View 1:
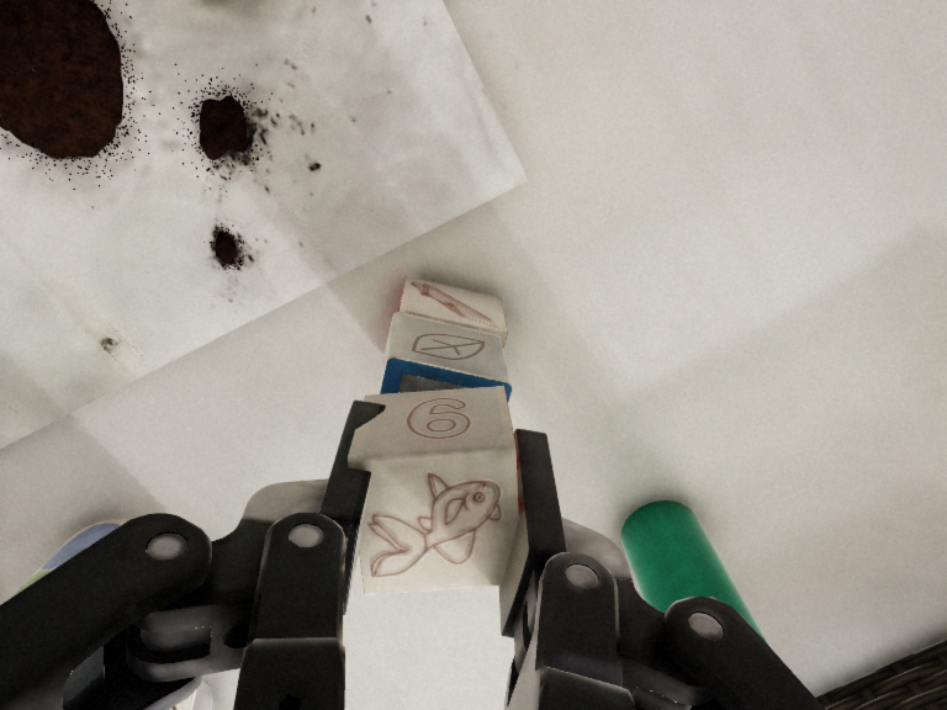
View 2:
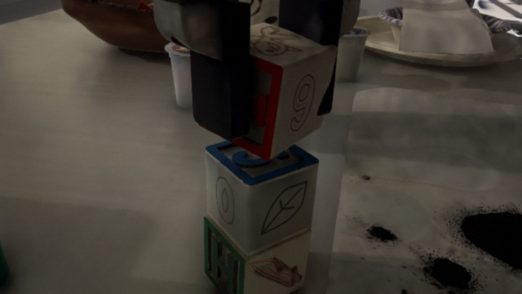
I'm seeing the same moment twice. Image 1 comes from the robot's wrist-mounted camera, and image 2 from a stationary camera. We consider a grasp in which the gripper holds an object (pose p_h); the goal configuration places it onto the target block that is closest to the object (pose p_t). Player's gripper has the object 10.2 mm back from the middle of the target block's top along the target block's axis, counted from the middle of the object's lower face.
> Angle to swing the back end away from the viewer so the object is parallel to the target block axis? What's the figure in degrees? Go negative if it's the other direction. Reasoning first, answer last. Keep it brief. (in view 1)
Leading end at (439, 450)
20 mm back along its center line: (439, 497)
If it were straight, that would be at (439, 505)
The difference has a component of 7.6 px toward the viewer
At about 4.17 px/mm, that's 7.6 / 4.17 = 1.8 mm
Its back end leans asin(1.8 / 20) = 5° that way, so its leading end points away from the viewer
Answer: 5

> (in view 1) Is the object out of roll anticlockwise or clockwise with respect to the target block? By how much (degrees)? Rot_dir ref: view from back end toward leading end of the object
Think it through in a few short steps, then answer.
Across its leading end, its midline runs from (372, 454) to (506, 445)
Matched to the target block, that would run from (374, 435) to (504, 464)
So it's rolled about 18° anticlockwise
Answer: anticlockwise, 18°

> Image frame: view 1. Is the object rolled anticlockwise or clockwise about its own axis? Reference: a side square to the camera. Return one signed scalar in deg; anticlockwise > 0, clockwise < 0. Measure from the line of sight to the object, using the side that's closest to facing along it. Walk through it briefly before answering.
Across its leading end, its midline runs from (372, 454) to (506, 445)
Square to the camera, that would run from (372, 449) to (506, 451)
So it's rolled about 5° anticlockwise
Answer: 5

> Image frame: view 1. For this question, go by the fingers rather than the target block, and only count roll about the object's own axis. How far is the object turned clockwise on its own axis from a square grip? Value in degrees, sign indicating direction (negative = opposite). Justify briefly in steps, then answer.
Across its leading end, its midline runs from (372, 454) to (506, 445)
Square in the fingers, that would run from (373, 439) to (505, 460)
So it's rolled about 15° anticlockwise
Answer: -15
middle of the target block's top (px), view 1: (437, 425)
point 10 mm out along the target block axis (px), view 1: (436, 448)
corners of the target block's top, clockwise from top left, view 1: (387, 357), (515, 385), (482, 487), (362, 464)
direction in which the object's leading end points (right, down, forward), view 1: [-0.04, -0.33, 0.94]
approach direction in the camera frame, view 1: [-0.04, -0.42, 0.91]
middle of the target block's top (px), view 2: (261, 153)
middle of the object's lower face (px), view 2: (260, 127)
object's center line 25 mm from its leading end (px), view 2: (269, 56)
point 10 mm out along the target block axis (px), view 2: (262, 127)
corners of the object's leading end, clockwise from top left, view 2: (197, 124), (253, 99), (320, 129), (269, 162)
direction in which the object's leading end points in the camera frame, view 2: [-0.11, 0.85, 0.52]
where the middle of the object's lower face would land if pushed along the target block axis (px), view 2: (259, 153)
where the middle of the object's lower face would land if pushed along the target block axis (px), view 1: (440, 426)
